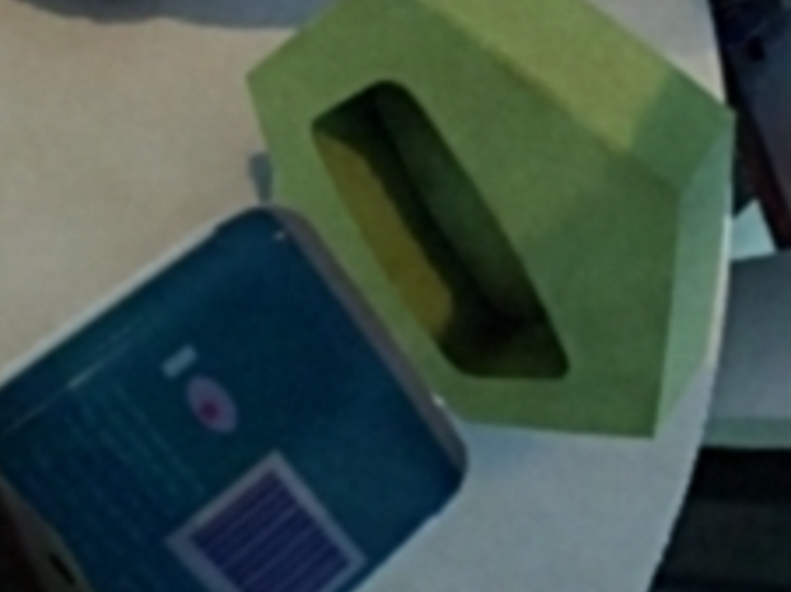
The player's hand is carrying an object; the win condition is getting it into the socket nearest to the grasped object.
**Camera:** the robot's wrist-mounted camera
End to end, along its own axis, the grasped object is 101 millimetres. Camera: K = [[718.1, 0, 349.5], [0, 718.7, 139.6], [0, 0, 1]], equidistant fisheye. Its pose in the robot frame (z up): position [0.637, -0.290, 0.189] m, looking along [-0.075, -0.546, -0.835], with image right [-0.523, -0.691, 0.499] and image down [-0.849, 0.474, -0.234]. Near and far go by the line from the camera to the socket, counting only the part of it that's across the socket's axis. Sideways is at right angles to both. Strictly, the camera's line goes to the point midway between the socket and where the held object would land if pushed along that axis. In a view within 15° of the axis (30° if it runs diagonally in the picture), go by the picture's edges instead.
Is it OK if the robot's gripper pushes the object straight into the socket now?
Not yet. Tilt the object's back end 6° toward the camera, pivoting on its leading end. Move the object 2.6 mm up in the image and 3.4 mm away from the camera. Then guide it straight in.

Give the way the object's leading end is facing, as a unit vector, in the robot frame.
[0.03, -1.00, 0.09]

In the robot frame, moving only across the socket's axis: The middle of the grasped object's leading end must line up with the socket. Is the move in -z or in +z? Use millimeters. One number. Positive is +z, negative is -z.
-4.1

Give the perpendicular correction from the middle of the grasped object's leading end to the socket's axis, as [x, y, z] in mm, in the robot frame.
[1.4, 0.0, -4.1]

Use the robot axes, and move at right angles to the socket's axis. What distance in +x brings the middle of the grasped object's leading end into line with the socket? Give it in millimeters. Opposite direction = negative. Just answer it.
1.4

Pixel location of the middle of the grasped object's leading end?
[355, 335]

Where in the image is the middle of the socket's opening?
[433, 248]

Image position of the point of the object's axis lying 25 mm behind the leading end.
[242, 431]

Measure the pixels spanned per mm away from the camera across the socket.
2.9

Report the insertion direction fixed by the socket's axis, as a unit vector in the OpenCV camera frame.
[0.69, -0.47, 0.55]

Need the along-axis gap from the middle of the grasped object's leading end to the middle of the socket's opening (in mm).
25.4 mm

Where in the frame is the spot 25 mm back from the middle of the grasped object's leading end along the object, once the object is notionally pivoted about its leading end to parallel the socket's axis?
[244, 430]
